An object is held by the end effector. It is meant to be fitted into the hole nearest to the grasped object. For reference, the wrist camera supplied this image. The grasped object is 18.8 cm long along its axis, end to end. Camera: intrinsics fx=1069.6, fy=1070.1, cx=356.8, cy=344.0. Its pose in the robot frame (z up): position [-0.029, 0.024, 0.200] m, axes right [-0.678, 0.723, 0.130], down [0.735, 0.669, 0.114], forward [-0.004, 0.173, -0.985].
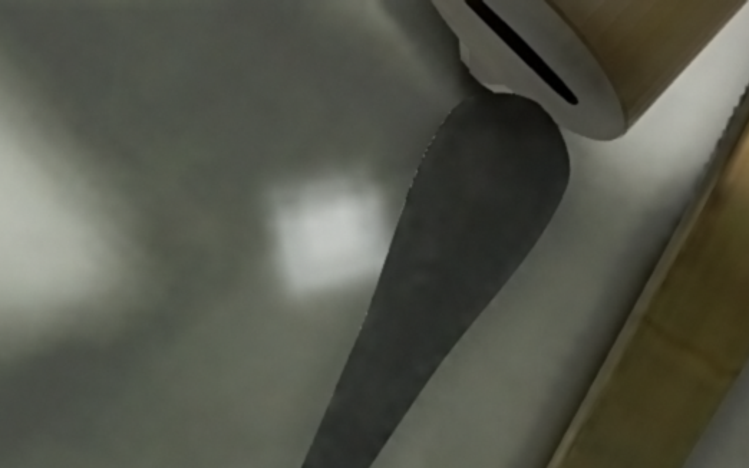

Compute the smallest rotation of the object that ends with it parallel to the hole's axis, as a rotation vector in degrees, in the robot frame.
[0, 16, -10]
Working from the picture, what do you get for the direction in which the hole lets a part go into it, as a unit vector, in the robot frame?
[-1.00, 0.00, 0.00]
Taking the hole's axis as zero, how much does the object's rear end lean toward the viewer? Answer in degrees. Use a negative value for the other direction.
14
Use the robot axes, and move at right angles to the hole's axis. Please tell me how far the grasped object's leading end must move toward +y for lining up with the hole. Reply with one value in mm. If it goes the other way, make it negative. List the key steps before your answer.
Move to the right ≈ -8.7 mm, along [0.00, 0.99, 0.12]
Move away from the viewer ≈ 0.5 mm, along [0.00, 0.12, -0.99]
y: -8.7 × 0.99 + 0.5 × 0.12 = -8.6 mm
=> -8.6
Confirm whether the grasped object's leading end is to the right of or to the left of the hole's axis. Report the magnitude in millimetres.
8.7 mm right
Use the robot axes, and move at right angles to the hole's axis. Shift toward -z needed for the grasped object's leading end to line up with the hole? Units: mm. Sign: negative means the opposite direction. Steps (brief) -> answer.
Move to the right ≈ -8.7 mm, along [0.00, 0.99, 0.12]
Move away from the viewer ≈ 0.5 mm, along [0.00, 0.12, -0.99]
z: -8.7 × 0.12 + 0.5 × -0.99 = -1.5 mm
=> 1.5
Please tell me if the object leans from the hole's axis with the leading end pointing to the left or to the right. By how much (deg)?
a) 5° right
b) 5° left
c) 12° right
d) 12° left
d
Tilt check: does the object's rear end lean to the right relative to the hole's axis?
Yes
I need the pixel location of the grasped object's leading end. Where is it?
(534, 103)
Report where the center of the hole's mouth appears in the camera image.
(515, 42)
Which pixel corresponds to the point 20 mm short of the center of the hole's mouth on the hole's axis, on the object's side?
(428, 136)
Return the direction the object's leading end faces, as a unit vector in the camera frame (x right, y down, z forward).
[0.48, -0.85, 0.24]
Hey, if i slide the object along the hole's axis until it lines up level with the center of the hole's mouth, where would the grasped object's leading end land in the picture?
(556, 80)
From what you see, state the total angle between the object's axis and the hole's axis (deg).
19
